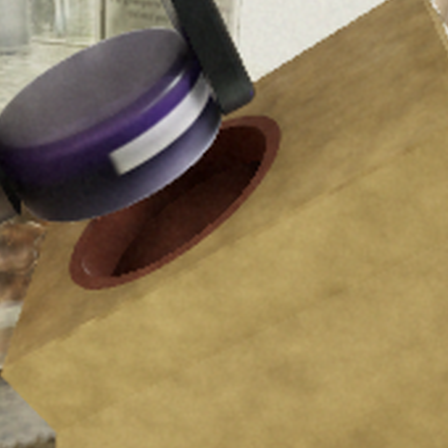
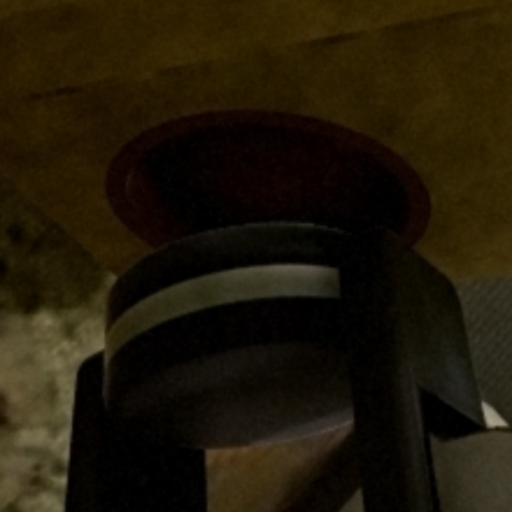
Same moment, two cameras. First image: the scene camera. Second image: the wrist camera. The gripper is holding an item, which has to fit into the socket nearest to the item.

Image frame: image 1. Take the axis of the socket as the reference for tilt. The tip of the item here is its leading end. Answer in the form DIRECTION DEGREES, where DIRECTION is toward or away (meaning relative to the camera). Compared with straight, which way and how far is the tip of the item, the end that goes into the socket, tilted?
away 7
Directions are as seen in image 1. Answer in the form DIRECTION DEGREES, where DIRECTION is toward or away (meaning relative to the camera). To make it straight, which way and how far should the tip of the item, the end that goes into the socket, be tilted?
toward 7
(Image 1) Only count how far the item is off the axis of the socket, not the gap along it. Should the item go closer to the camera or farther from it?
Farther
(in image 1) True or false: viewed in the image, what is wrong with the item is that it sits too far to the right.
False
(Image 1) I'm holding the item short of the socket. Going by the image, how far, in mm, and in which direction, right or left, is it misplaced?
2 mm, left
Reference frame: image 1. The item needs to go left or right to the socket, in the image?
Right
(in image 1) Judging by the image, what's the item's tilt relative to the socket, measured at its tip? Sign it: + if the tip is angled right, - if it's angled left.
-9°
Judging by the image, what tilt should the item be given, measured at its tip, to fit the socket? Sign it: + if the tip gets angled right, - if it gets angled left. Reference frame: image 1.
9°
